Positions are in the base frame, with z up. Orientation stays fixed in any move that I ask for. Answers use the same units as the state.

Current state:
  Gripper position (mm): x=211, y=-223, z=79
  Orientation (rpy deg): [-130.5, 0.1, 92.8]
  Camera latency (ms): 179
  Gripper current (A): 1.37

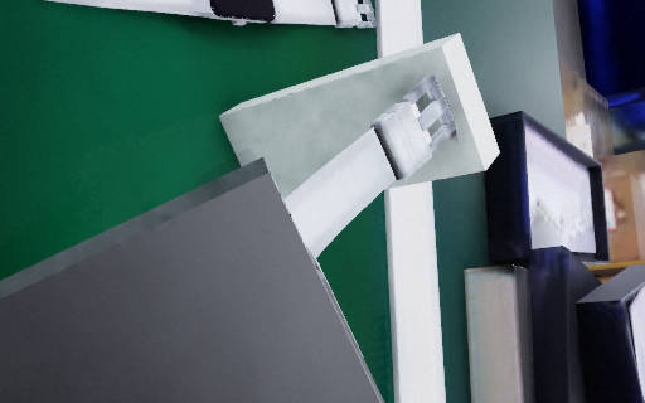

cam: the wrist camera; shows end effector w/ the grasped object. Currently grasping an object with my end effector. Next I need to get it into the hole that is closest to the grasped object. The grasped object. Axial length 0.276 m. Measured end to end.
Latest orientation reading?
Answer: [-130.5, 0.1, 92.8]
